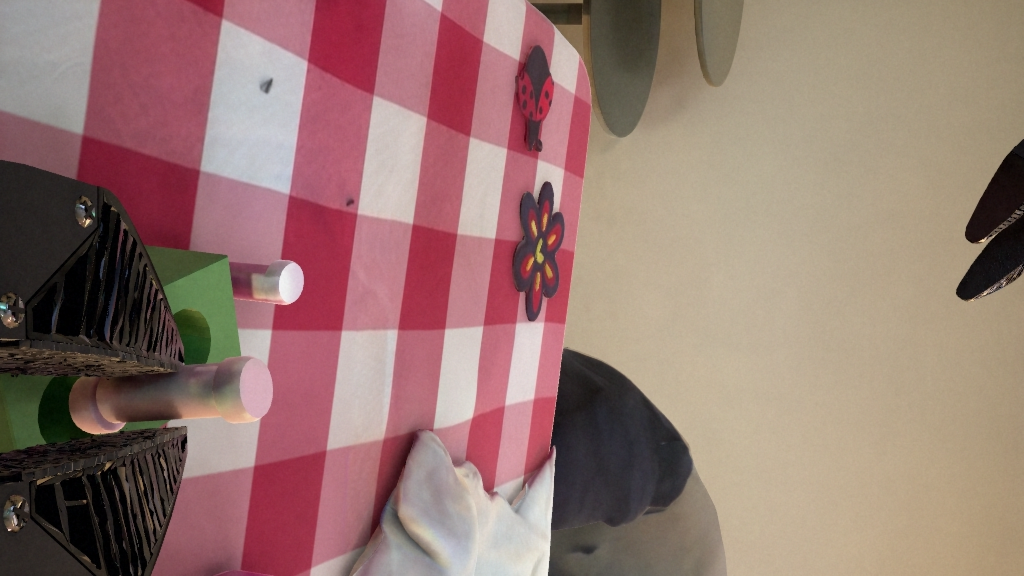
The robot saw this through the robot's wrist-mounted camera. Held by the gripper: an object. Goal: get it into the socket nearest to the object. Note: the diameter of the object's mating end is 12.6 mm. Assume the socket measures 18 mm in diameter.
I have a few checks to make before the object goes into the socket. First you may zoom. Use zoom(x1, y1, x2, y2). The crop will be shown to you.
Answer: zoom(0, 216, 360, 576)
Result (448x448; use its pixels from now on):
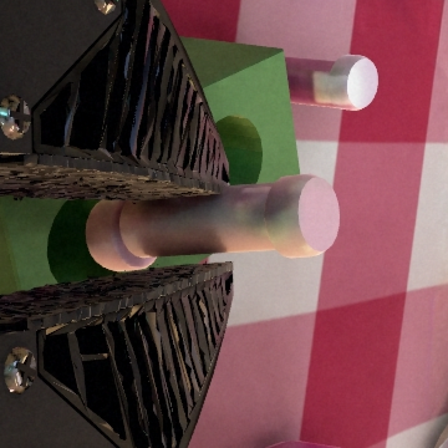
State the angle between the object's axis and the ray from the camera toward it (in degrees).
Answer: 48°
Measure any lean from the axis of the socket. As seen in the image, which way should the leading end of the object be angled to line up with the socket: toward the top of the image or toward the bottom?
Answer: top
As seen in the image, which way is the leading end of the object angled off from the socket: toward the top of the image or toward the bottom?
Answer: bottom
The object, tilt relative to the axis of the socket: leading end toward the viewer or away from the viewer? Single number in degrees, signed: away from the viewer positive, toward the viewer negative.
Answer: -1
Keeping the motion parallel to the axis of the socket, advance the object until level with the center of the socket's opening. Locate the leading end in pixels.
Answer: (94, 229)
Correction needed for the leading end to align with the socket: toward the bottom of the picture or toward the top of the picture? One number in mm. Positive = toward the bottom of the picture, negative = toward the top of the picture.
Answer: 1.5
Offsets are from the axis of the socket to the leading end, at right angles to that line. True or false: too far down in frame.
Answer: False
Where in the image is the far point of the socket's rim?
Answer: (132, 247)
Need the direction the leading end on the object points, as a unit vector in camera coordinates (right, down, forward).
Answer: [-0.95, 0.10, 0.31]
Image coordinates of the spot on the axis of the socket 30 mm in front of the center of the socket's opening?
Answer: (238, 269)
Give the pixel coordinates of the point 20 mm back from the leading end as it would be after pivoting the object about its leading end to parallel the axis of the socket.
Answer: (207, 252)
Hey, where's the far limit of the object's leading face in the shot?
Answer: (138, 238)
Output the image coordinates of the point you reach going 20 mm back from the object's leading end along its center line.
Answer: (213, 224)
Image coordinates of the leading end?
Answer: (110, 232)
